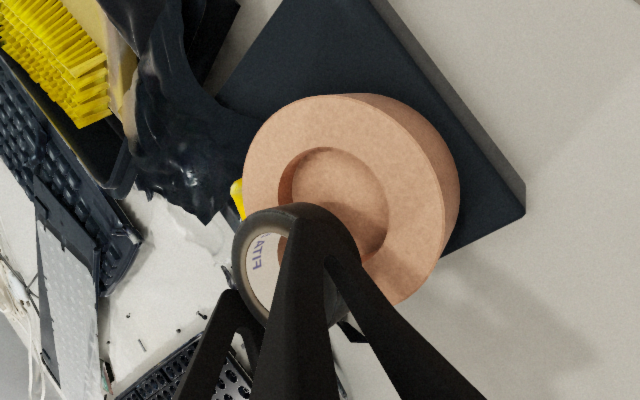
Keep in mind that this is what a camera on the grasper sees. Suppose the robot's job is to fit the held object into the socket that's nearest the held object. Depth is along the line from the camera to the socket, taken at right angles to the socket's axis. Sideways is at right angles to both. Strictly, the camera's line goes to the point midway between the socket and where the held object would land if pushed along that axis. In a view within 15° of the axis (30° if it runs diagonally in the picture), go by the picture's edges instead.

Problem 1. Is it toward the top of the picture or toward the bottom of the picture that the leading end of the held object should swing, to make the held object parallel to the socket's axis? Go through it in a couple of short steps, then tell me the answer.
Leading end at x=306, y=265
10 mm back along its center line: x=290, y=274
If it were straight, that would be at x=292, y=277
The difference has a component of 3.6 px toward the top of the picture
At about 2.68 px/mm, that's 3.6 / 2.68 = 1.3 mm
Its back end leans asin(1.3 / 10) = 7° that way, so its leading end points toward the bottom of the picture
So: Up
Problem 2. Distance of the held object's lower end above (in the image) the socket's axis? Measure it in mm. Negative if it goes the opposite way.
-12.0
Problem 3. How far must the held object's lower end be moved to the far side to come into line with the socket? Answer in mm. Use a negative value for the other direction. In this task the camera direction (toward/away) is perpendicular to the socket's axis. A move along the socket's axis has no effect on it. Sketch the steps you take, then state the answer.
Leading end at x=306, y=265, socket at x=327, y=212
Gap along the axis ≈ 10.6 mm
Pushed straight in, it lands at x=319, y=254
Its miss has a component of 31.3 px to the far side
Scale that way ≈ 1.94 px/mm
Offset = 31.3 / 1.94 = 16.1 mm
So: -16.1
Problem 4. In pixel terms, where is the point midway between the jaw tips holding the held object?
x=272, y=260
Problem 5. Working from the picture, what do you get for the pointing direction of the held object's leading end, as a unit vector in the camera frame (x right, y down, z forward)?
[0.57, -0.17, 0.81]
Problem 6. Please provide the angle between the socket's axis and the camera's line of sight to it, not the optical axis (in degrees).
34
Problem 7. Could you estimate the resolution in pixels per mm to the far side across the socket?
2.1
